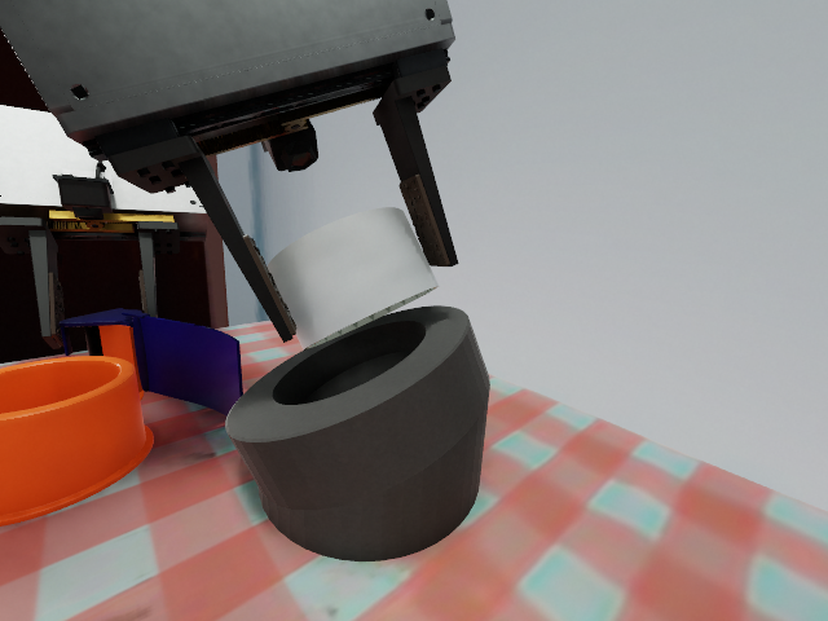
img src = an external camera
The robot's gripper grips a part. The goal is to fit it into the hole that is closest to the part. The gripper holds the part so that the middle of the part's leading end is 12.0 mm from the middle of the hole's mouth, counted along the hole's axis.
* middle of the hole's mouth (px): (350, 356)
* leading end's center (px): (373, 317)
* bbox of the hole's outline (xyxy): [272, 320, 425, 404]
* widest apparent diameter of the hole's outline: 167 px
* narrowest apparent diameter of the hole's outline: 49 px
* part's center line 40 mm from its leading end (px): (341, 252)
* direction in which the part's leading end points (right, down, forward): [0.43, 0.90, -0.01]
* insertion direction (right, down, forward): [0.35, 0.90, 0.25]
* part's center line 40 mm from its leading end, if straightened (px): (344, 248)
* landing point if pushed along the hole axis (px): (381, 337)
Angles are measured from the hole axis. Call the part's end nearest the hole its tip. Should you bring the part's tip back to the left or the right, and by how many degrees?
The left, 2°
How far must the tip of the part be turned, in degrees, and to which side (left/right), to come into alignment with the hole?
2 degrees, left
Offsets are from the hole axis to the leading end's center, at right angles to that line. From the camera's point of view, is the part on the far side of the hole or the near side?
The far side
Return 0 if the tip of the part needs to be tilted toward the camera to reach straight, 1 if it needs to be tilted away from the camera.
1
